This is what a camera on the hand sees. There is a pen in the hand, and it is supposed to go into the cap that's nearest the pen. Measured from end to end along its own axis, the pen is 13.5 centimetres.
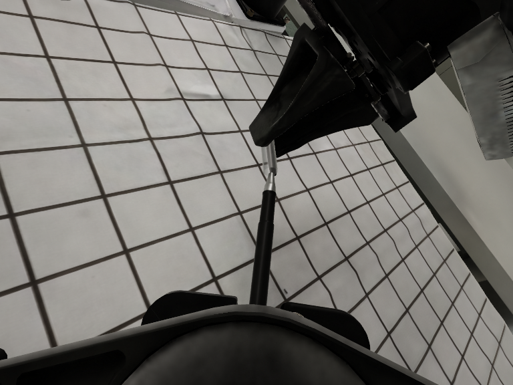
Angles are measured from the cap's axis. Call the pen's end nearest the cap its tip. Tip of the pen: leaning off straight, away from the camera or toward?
Away
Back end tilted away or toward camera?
toward
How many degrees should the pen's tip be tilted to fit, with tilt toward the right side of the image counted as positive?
-10°
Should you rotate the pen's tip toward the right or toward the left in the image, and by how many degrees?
Toward the left, 10°
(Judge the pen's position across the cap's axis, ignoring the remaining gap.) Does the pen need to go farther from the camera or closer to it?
Farther from the camera, by 3 mm.
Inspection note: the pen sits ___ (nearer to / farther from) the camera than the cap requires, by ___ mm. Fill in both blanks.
Nearer to, 3 mm
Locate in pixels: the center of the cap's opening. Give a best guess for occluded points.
x=270, y=171
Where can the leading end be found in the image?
x=271, y=173
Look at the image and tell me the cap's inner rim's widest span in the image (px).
14 px
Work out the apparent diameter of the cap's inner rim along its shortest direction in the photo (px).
8 px
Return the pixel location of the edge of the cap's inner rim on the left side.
x=263, y=172
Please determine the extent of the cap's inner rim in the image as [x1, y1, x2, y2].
[263, 167, 277, 175]
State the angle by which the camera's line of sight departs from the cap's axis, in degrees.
55°
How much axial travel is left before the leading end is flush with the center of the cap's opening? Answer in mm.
4 mm
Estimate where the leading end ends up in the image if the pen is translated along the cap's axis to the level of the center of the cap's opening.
x=270, y=168
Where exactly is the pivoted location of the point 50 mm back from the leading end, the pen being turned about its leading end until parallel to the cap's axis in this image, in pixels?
x=279, y=247
